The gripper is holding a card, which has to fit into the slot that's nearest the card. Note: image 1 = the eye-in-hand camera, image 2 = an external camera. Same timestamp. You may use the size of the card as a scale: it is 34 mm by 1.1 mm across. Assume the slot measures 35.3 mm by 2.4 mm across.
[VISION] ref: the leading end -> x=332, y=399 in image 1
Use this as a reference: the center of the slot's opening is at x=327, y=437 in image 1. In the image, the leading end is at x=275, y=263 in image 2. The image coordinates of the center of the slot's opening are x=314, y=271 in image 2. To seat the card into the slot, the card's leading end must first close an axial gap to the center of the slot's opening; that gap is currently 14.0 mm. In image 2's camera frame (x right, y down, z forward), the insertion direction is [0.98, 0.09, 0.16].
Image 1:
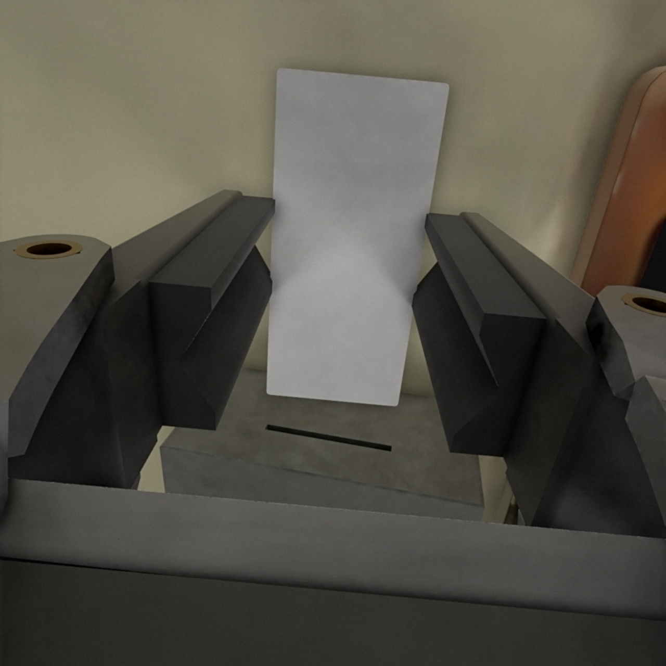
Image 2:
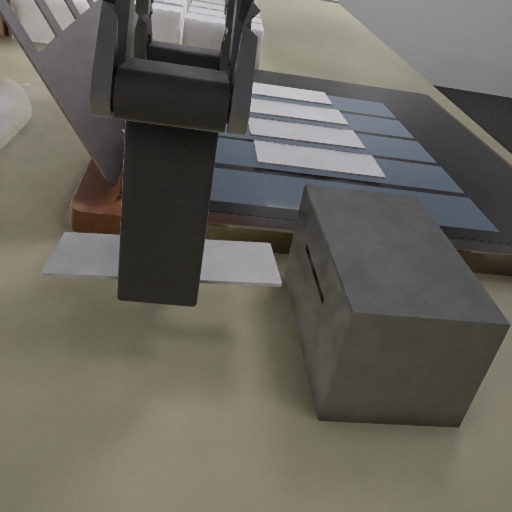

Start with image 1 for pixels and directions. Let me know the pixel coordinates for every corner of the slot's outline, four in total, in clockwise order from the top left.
x=267, y=424, x=391, y=445, x=391, y=451, x=264, y=429
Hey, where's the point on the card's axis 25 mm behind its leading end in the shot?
x=340, y=309
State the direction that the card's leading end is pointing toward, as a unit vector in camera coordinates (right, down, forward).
[-0.08, 0.91, 0.40]
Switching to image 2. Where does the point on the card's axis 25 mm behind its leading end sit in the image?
x=203, y=259
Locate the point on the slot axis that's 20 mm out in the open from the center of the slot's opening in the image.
x=257, y=266
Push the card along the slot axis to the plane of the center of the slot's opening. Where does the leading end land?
x=314, y=266
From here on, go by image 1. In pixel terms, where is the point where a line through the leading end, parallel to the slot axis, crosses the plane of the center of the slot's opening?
x=328, y=441
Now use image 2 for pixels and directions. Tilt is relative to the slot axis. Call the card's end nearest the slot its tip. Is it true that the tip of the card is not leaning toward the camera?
No
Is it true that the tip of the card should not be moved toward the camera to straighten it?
Yes
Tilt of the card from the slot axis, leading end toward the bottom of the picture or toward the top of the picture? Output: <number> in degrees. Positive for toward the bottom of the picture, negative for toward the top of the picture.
-2.3
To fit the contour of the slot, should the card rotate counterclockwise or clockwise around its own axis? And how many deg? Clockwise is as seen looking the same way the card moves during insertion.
8.3° clockwise
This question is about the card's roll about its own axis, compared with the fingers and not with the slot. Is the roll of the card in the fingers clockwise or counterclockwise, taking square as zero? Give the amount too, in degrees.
0.2° clockwise
